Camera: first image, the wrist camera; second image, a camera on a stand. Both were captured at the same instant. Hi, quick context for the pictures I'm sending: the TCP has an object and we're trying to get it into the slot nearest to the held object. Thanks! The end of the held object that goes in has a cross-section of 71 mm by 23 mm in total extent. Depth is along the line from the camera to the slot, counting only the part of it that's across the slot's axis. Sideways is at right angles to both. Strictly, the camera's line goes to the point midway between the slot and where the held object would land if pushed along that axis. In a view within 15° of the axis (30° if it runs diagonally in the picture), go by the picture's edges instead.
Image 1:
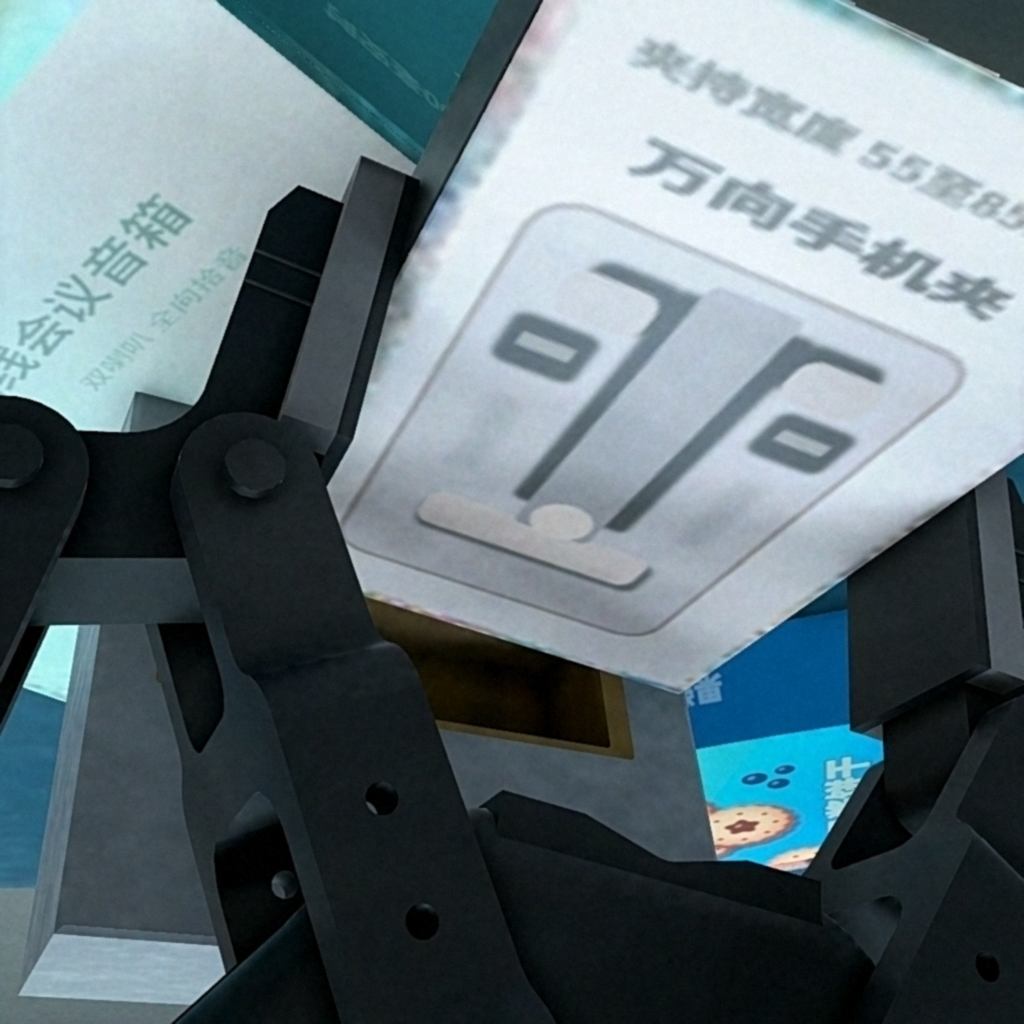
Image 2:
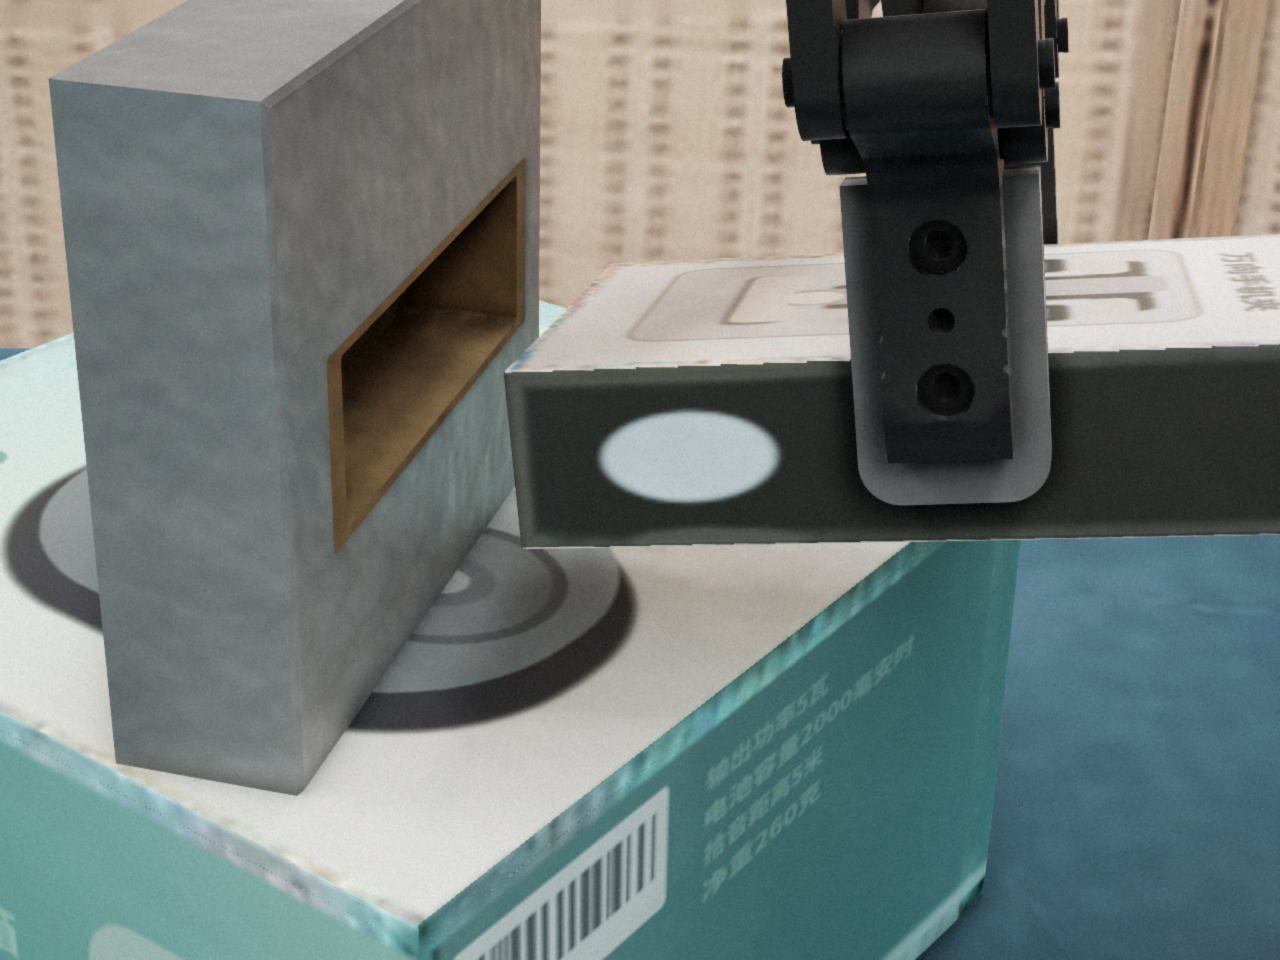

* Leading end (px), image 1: (484, 567)
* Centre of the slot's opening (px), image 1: (413, 650)
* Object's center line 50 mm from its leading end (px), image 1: (628, 387)
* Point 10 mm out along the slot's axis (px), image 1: (438, 619)
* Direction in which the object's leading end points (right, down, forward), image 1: [-0.37, 0.48, 0.80]
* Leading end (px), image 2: (569, 392)
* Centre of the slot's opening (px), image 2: (439, 337)
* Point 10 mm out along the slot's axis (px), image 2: (507, 345)
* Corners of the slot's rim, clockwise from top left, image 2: (516, 174), (516, 321), (347, 529), (340, 356)
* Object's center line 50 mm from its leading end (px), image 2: (934, 378)
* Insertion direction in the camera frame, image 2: [-0.97, -0.14, 0.21]
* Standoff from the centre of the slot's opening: 20.1 mm
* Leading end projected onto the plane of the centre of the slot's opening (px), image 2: (431, 373)
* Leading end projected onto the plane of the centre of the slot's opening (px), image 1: (431, 632)
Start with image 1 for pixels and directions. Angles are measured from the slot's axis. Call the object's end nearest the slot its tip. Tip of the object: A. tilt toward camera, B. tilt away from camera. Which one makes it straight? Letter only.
A
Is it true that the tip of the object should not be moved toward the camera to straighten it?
No
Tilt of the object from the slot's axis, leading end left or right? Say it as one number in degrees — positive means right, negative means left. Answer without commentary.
0.1
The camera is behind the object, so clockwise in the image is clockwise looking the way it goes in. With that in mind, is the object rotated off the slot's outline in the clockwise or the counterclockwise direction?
It's rotated off in the clockwise direction.
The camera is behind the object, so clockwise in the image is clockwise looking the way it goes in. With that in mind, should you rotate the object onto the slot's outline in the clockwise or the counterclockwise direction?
Rotate it in the counterclockwise direction.
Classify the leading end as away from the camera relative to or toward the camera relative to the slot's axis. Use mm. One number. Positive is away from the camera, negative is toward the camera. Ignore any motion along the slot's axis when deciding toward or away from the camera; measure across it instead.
5.4
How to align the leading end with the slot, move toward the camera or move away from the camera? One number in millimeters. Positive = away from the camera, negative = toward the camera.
-5.4
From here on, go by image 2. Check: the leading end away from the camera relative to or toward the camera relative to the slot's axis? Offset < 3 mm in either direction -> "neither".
neither
